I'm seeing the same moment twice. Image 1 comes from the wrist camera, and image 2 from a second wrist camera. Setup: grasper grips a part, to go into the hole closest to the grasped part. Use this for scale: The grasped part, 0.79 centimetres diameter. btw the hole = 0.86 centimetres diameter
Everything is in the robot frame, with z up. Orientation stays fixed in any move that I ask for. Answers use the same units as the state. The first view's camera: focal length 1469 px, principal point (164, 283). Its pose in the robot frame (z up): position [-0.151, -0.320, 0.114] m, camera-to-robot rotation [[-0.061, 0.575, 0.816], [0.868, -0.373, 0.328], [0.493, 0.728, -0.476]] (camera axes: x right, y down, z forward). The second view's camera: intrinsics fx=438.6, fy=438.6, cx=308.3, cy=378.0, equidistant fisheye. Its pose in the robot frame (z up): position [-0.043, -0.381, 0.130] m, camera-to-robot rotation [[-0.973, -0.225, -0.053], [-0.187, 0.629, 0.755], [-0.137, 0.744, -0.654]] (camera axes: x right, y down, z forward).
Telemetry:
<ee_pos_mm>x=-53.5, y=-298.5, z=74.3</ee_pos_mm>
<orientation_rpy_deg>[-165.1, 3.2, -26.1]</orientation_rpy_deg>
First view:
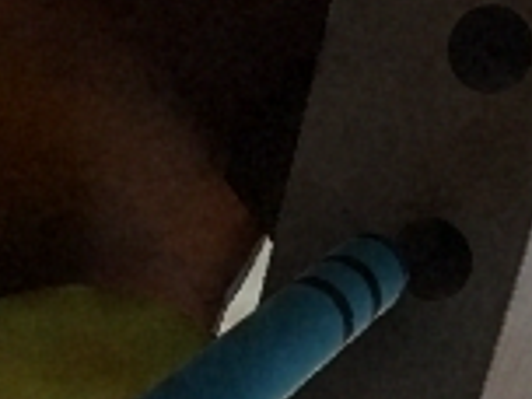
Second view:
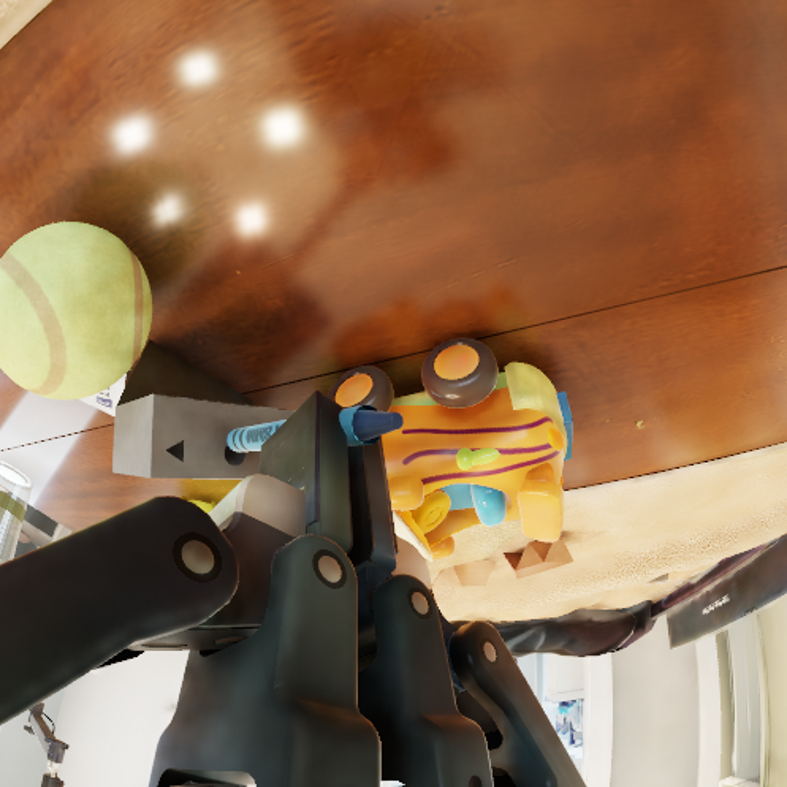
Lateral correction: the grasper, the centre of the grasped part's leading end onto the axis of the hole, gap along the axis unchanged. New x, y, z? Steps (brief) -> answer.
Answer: Now at x=-53.5, y=-298.5, z=74.3
Move by x=-2.3, y=2.8, z=3.0
x: -53.5 - 2.3 = -55.8
y: -298.5 + 2.8 = -295.7
z: 74.3 + 3.0 = 77.3
So: x=-55.8, y=-295.7, z=77.3
